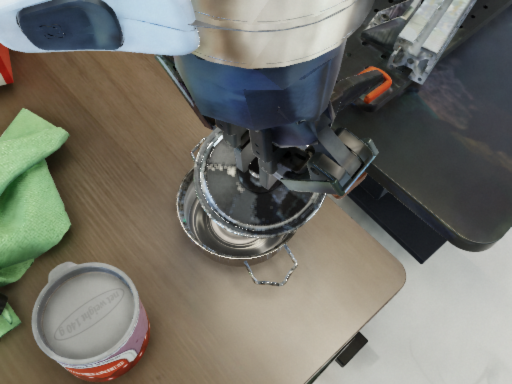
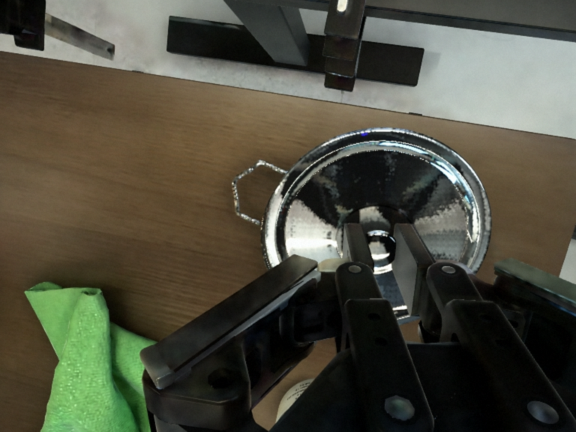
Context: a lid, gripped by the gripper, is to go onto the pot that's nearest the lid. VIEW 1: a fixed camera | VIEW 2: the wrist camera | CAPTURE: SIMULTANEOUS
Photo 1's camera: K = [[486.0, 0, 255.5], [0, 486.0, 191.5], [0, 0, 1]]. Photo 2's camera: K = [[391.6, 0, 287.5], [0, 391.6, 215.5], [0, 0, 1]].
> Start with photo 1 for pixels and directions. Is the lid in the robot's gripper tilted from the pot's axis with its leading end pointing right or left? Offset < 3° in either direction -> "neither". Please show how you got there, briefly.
Leading end at [261, 172]
10 mm back along its center line: [260, 167]
If it were straight, that would be at [262, 164]
The difference has a component of 1.5 px left
At about 1.42 px/mm, that's 1.5 / 1.42 = 1.1 mm
Its back end leans asin(1.1 / 10) = 6° that way, so its leading end points right
=> Right

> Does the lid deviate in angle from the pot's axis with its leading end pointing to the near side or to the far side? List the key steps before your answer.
If it were straight, the lid would be seen about 34° from end-on
It's seen about 22° from end-on
Its back end leans 34 - 22 = 12° to the near side, so its leading end points to the far side
=> Far side

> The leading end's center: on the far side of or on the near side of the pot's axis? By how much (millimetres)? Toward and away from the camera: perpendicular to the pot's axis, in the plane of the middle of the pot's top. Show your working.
Photo 1: leading end at [261, 172], pot at [240, 200]
Photo 2: leading end at [374, 237], pot at [349, 240]
Let g be the gap along the axis, d the offset away from photo 1's camera, and s the offset to the right in photo 1
s ≈ 14.2 mm
In photo 1 it looks 21.1 mm out along the axis: 0.51 g + 0.86 d - 0.03 s = 21.1
In photo 2 it looks -0.2 mm out along the axis: 0.25 g - 0.87 d - 0.44 s = -0.2
Solving: g = 36.3 mm, d = 3.5 mm
=> Far side, 3.5 mm
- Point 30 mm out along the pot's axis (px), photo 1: [241, 179]
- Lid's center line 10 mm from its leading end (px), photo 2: [376, 248]
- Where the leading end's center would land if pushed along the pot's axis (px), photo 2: [367, 221]
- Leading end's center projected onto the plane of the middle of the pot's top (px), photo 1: [258, 198]
